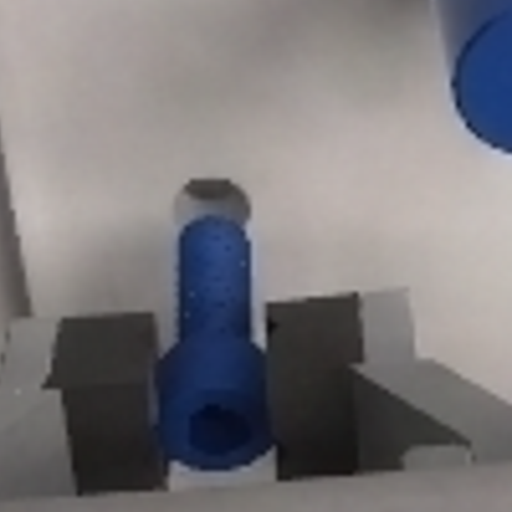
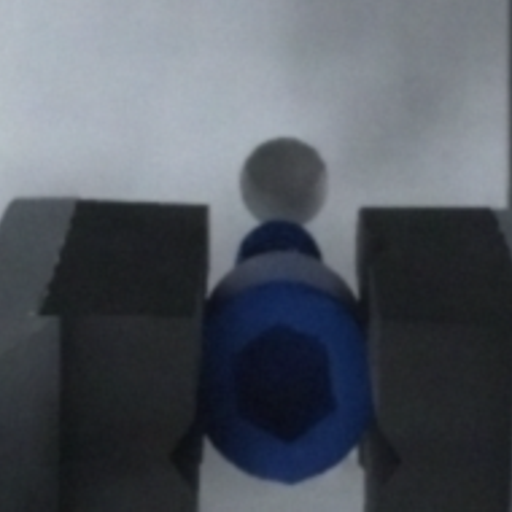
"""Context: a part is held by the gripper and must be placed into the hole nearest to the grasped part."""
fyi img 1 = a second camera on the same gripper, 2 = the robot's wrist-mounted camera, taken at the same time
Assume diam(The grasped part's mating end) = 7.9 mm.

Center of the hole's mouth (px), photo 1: [210, 211]
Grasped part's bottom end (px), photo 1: [213, 242]
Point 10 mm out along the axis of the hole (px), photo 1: [211, 261]
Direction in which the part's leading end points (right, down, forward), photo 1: [0.00, -0.57, 0.82]
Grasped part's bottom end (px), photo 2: [278, 264]
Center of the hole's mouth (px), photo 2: [284, 183]
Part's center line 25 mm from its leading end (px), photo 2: [283, 366]
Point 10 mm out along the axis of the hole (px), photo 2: [285, 219]
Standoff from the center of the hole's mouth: 11 mm
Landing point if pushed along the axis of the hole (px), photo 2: [278, 218]
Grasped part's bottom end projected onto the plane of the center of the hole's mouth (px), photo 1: [212, 185]
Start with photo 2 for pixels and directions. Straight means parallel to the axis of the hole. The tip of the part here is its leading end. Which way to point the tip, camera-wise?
Toward the camera.
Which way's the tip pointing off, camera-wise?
Away from the camera.
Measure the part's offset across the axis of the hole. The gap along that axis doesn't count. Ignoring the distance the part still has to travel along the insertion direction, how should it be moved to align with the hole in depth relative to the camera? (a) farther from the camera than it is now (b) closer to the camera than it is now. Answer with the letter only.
b
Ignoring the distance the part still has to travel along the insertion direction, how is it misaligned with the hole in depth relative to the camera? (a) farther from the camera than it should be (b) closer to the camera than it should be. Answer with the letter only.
a
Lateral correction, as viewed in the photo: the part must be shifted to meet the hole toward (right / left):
Right
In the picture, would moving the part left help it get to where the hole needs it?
No
